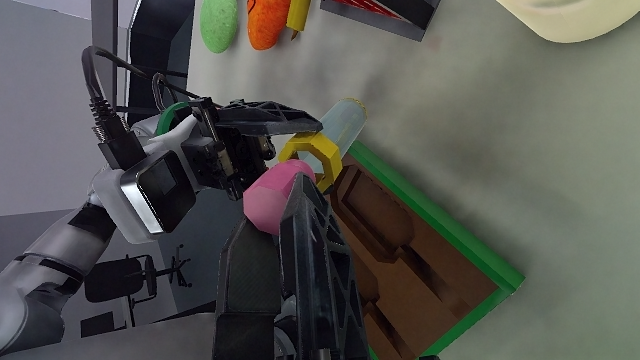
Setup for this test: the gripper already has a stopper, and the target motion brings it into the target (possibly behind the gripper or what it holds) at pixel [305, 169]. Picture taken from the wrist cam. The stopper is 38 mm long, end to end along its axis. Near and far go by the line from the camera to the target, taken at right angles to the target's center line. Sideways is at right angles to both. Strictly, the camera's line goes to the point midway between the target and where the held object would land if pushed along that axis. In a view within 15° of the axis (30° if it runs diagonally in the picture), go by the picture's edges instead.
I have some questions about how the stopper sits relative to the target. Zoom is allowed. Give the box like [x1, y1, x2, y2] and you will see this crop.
[230, 120, 350, 240]
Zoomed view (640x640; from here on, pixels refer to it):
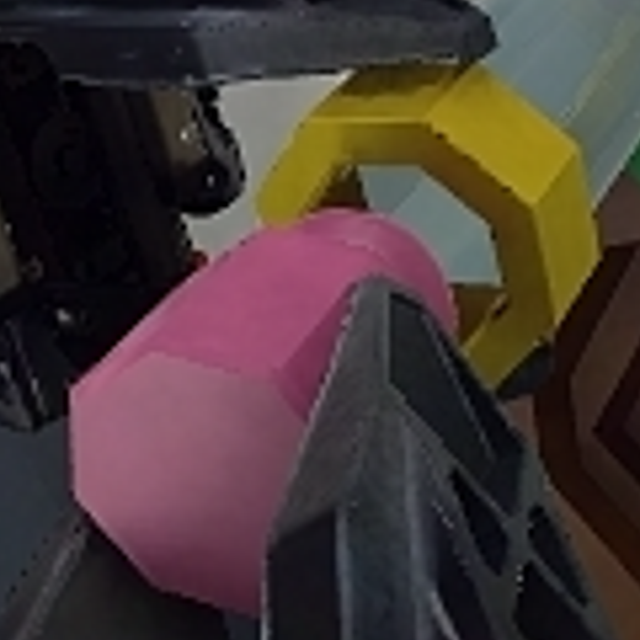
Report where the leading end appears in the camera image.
(368, 290)
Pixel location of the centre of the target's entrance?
(401, 261)
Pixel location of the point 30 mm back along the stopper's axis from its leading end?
(249, 440)
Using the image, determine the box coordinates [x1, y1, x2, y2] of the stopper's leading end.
[282, 205, 457, 371]
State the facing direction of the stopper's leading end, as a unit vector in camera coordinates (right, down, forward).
[0.29, -0.46, 0.84]
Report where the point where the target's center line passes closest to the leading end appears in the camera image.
(371, 296)
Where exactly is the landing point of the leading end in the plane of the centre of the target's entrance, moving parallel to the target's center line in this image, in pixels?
(398, 255)
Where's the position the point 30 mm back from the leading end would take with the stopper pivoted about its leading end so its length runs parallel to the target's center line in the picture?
(217, 469)
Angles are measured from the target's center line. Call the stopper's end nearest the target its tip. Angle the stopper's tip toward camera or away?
toward
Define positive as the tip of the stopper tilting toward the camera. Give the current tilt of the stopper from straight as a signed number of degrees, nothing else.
-11
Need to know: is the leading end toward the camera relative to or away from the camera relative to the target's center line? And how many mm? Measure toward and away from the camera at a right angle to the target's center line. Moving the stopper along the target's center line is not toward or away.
Toward, 0.4 mm
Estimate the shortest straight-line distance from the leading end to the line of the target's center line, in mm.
0.8 mm
